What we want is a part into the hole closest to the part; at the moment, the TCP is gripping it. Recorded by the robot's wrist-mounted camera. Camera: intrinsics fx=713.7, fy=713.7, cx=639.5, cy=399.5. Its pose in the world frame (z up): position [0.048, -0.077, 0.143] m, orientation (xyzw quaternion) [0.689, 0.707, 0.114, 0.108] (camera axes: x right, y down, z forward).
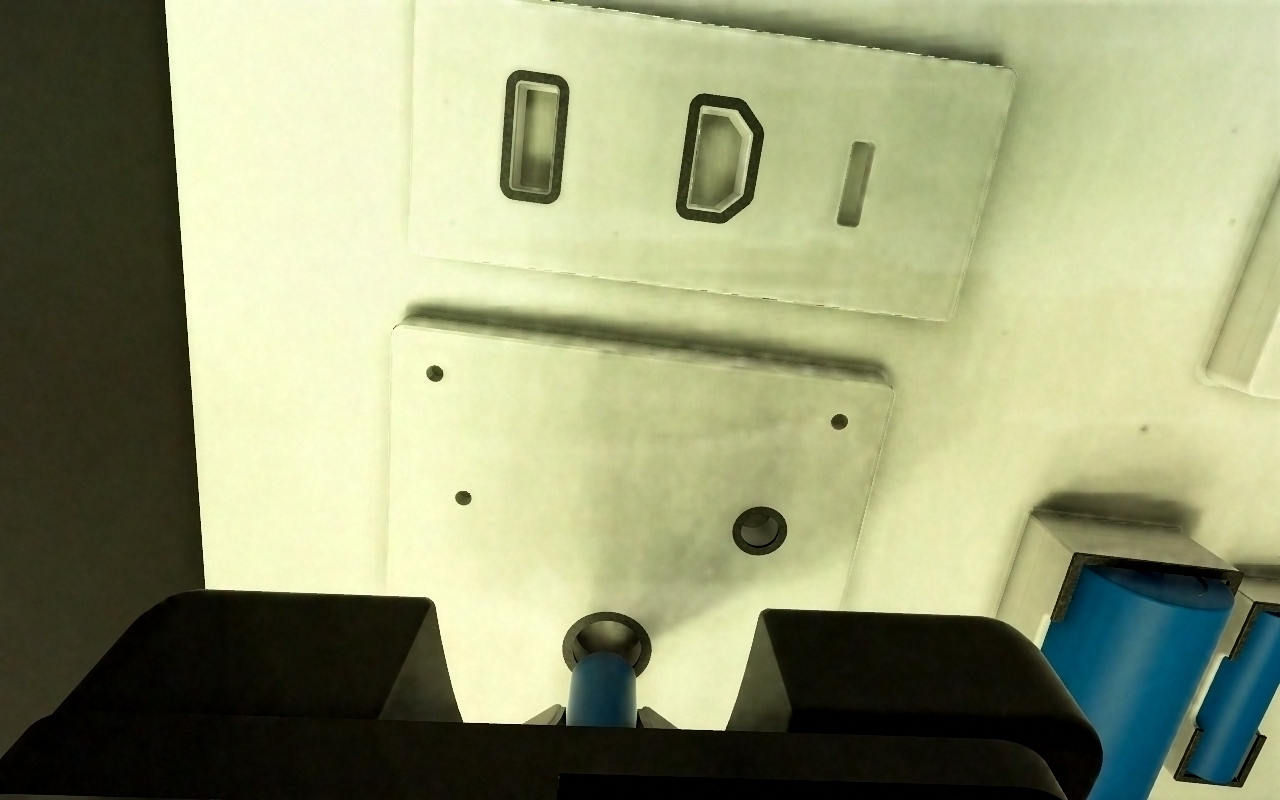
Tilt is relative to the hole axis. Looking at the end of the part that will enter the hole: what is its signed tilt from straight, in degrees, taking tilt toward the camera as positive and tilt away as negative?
-7.7°

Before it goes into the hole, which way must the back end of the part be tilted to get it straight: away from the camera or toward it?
The back end must be tilted 7.7° away from the camera.

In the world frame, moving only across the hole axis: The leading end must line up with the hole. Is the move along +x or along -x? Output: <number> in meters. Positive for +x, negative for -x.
-0.006

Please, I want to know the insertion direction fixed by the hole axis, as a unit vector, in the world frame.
[0.00, 0.00, -1.00]

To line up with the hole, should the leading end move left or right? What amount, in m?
0.000 m

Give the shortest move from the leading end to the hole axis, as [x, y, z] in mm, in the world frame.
[-5.5, 0.6, 0.0]

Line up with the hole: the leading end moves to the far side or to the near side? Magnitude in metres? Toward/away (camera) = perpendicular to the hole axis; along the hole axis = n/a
0.006 m to the near side

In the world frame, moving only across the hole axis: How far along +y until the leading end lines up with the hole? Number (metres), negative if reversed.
0.001

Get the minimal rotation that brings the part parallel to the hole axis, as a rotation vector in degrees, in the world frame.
[1, 8, 0]
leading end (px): (603, 680)
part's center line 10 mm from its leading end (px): (602, 704)
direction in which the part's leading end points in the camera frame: [-0.02, -0.18, 0.98]
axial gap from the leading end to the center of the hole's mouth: 0.004 m
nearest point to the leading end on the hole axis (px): (606, 661)
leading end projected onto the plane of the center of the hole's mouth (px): (604, 668)
